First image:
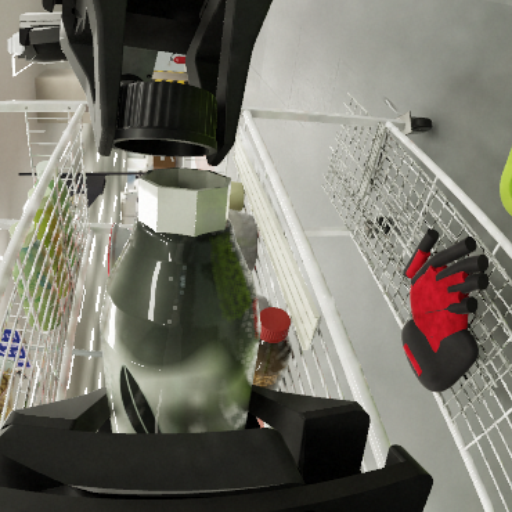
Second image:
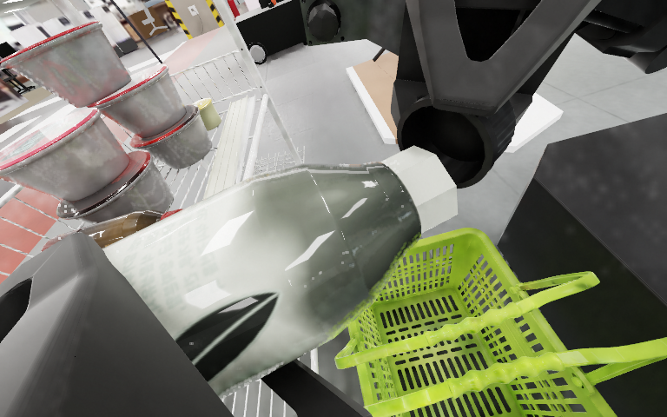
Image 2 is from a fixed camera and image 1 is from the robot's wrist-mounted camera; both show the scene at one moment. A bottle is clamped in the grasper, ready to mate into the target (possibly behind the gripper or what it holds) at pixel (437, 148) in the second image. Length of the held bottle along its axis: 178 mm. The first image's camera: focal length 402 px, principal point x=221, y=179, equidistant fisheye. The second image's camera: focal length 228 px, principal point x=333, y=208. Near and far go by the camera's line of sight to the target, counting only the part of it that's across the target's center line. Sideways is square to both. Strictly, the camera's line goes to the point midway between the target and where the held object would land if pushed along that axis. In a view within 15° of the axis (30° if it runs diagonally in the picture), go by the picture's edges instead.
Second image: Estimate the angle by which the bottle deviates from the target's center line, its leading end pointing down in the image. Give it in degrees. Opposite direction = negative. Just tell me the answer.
17

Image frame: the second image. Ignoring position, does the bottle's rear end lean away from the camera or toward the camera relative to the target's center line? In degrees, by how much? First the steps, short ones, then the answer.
If it were straight, the bottle would be seen about 52° from end-on
It's seen about 64° from end-on
Its rear end leans 64 - 52 = 12° away from the camera, so its leading end points toward the camera
Answer: Away, 12°

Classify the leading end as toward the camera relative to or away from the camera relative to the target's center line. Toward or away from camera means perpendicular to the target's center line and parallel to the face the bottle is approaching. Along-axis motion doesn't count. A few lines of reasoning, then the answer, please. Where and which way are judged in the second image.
The second image: leading end at x=429, y=183, target at x=437, y=148
The first image: leading end at x=186, y=177, target at x=161, y=148
Let g be the gap along the axis, d the offset away from the second image's camera, and s the offset downward in the second image
s ≈ 6.1 mm
In the second image it looks 9.4 mm out along the axis: 0.71 g + 0.7 d - 0.04 s = 9.4
In the first image it looks 8.0 mm out along the axis: 0.99 g + 0.08 d - 0.14 s = 8.0
Solving: g = 8.5 mm, d = 5.1 mm
Answer: Away

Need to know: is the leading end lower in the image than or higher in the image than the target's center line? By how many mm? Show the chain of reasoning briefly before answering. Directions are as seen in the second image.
Leading end at x=429, y=183, target at x=437, y=148
Gap along the axis ≈ 8.5 mm
Pushed straight in, it lands at x=443, y=168
Its miss has a component of 18.9 px down in the image
Scale that way ≈ 3.07 px/mm
Offset = 18.9 / 3.07 = 6.2 mm
Answer: Lower, 6.2 mm

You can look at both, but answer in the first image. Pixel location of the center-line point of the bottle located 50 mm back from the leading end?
x=180, y=323

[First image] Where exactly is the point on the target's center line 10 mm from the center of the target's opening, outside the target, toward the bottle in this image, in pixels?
x=159, y=182

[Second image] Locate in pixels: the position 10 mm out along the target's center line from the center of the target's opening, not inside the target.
x=419, y=165

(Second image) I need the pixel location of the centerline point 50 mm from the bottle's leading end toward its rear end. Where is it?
x=291, y=254

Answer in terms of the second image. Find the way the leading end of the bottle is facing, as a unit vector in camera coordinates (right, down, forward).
[0.89, -0.45, 0.06]

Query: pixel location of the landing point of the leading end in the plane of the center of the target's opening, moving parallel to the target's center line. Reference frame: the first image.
x=187, y=147

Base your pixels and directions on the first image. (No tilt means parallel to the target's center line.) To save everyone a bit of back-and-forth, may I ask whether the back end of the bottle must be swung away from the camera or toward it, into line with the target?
Toward

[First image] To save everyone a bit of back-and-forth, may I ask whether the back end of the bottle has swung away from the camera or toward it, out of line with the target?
Away
